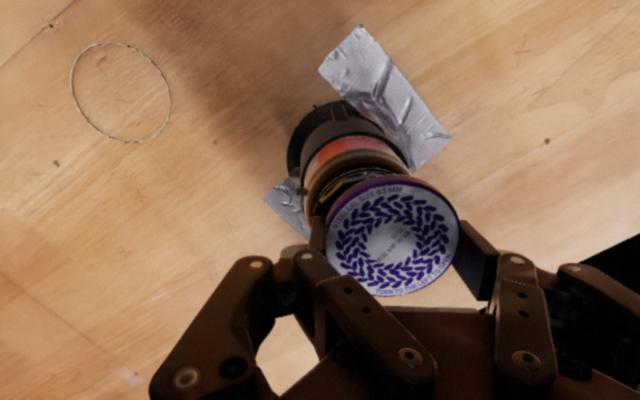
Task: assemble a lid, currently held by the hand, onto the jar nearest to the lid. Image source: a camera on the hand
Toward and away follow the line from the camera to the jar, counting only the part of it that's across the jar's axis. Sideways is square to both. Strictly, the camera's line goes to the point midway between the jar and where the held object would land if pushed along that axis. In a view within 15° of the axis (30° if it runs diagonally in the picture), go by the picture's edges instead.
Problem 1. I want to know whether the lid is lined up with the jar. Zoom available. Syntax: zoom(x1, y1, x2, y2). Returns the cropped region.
zoom(210, 70, 500, 360)
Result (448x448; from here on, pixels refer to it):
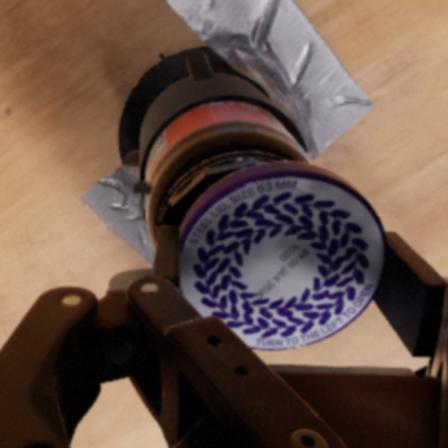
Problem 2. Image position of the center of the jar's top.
x=247, y=248
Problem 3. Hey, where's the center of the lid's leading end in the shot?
x=274, y=253
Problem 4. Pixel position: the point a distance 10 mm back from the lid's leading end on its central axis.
x=280, y=270
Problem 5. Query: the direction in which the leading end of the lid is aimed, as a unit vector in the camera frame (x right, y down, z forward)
[0.01, -0.44, 0.90]
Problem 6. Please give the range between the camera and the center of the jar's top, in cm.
17.0 cm
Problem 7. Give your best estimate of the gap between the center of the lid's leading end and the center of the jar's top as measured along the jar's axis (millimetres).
5.3 mm
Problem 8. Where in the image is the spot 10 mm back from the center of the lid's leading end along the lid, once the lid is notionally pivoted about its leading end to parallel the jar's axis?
x=281, y=269
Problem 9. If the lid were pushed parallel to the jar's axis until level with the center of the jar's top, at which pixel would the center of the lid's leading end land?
x=271, y=245
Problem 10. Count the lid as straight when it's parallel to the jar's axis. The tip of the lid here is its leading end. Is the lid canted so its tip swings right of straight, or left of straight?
Right
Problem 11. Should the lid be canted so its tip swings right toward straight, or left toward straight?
Left
